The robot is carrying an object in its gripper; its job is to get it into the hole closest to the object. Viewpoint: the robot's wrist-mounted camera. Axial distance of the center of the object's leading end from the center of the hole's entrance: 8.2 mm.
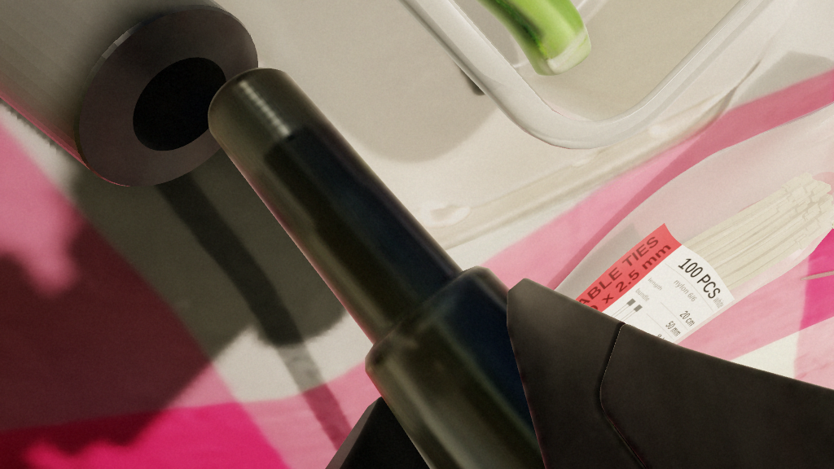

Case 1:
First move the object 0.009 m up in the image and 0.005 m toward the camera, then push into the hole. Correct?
No. That move goes the wrong way. Swing the object's tail end 12° up in the image and 8° away from the camera, pivoting on its leading end. Shift the object 0.009 m down in the image and 0.005 m toward the camera. Then guide it straight in.
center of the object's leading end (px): (251, 105)
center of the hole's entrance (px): (184, 106)
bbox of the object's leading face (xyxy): [204, 63, 293, 141]
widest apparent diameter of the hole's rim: 109 px
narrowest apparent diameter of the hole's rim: 75 px
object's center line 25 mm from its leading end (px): (320, 188)
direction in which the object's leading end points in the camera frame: [-0.64, -0.74, 0.20]
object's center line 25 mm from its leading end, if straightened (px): (342, 174)
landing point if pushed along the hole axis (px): (223, 82)
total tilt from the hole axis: 14°
